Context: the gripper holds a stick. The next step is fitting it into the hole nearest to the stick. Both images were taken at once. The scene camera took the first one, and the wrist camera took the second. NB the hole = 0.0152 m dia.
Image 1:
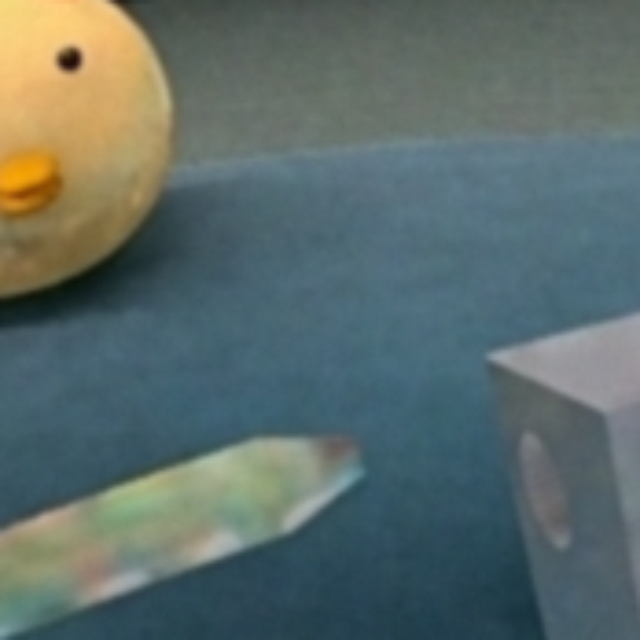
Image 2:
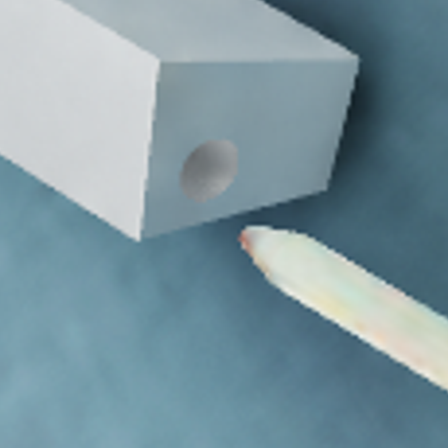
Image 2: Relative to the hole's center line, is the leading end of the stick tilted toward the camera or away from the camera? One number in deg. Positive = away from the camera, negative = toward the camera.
-1.2
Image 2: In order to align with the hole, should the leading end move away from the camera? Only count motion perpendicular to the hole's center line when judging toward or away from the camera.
Yes
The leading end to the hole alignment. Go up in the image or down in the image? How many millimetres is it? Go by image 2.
Up, 7.3 mm
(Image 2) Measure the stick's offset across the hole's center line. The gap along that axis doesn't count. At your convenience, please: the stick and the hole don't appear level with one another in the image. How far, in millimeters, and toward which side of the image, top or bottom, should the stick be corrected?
Toward the top, 7.3 mm
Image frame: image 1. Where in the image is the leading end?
(360, 455)
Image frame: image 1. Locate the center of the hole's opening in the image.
(544, 490)
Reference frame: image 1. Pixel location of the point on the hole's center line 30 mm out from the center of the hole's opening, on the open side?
(314, 566)
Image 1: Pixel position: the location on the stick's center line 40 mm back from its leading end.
(41, 570)
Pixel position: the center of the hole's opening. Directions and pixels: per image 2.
(210, 170)
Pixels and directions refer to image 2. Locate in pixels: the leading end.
(247, 233)
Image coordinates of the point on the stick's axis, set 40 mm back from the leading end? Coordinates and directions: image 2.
(414, 334)
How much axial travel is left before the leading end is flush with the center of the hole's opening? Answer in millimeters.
21.1 mm
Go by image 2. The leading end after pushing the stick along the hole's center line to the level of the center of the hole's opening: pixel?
(164, 182)
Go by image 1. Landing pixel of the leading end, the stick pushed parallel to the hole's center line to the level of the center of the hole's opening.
(524, 405)
